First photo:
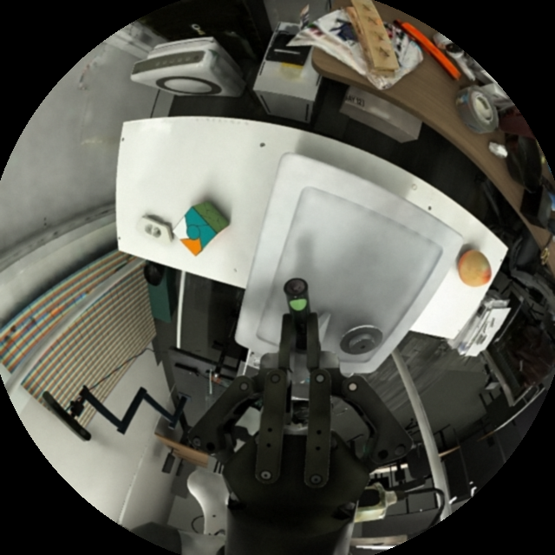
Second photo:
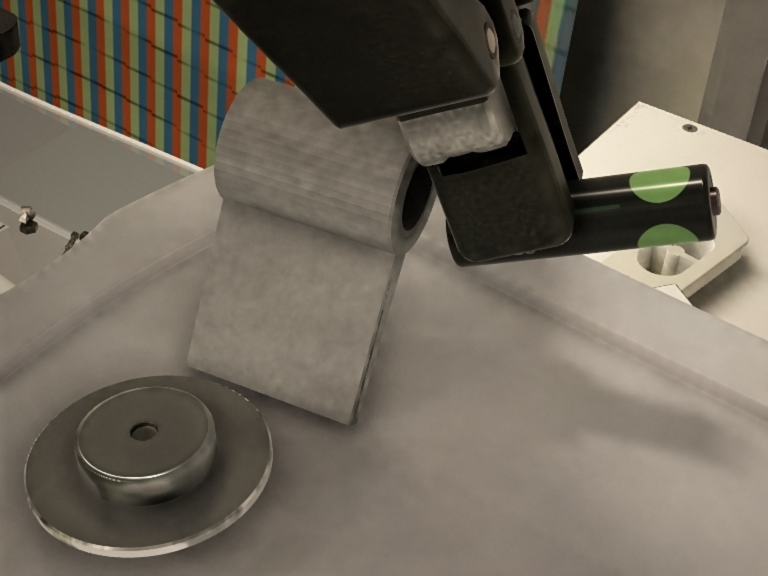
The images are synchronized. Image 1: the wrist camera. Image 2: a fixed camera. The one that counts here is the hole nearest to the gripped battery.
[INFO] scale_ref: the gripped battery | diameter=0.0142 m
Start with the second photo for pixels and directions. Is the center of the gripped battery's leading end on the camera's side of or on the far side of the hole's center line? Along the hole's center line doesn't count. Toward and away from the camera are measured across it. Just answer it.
Far side
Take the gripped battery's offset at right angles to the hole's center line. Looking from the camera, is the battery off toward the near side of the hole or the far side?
Far side
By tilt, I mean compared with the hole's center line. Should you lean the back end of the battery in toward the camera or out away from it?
away
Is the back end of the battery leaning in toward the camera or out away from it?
toward
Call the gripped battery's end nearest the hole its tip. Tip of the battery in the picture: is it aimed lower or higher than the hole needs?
lower
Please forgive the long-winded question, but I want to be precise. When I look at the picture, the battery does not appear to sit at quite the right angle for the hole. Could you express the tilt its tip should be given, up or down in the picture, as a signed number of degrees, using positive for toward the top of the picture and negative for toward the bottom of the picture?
+23°
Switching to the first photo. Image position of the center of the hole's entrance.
(303, 341)
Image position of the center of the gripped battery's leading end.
(303, 327)
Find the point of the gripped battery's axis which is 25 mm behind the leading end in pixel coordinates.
(299, 309)
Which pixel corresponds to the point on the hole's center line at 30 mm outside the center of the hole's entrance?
(309, 310)
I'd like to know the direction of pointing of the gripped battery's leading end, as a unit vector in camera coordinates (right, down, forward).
[0.19, 0.67, 0.72]
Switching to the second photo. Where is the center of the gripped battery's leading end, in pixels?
(454, 231)
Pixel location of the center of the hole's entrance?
(418, 193)
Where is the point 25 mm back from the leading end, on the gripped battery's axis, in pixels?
(580, 217)
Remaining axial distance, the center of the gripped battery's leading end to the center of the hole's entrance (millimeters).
7.7 mm
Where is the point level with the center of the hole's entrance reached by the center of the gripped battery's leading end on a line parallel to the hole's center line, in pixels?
(418, 220)
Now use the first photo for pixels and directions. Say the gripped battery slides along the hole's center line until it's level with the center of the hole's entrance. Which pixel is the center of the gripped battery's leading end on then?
(301, 334)
